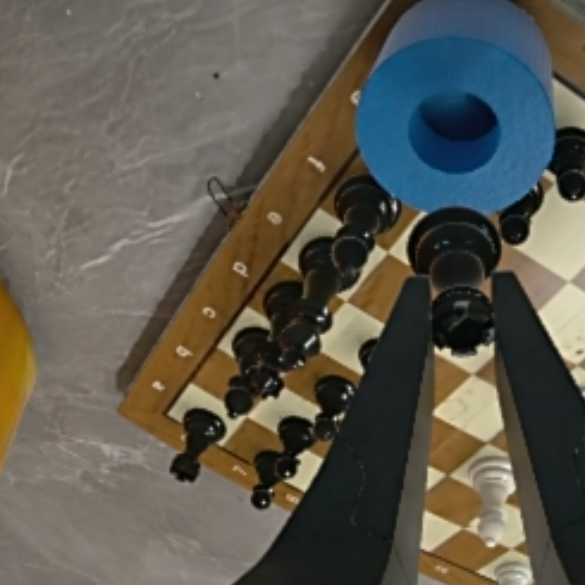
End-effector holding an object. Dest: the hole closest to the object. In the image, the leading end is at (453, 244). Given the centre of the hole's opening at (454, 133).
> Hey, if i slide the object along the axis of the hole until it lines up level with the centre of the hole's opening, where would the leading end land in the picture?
(467, 159)

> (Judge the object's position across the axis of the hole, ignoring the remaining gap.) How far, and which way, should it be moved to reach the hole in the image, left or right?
4.1 mm left

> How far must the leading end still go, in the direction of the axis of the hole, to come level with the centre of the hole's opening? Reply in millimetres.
35.6 mm

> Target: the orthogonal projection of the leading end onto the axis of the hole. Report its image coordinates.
(437, 214)

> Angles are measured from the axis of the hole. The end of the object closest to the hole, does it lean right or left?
It leans left.

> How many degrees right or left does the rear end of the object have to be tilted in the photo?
8° left.

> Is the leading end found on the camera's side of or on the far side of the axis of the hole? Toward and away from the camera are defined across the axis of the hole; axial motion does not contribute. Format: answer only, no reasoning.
far side

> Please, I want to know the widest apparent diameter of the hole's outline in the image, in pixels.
93

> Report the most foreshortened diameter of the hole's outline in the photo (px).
83

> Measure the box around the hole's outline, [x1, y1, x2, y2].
[407, 90, 500, 173]

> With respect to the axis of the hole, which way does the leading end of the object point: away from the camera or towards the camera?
away

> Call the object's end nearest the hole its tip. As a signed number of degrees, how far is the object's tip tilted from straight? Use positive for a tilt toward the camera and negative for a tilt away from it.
-4°

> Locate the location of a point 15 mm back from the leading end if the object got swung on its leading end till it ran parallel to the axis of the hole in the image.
(446, 291)

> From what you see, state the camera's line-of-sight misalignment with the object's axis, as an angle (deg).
32

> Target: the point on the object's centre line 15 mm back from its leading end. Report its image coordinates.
(458, 288)
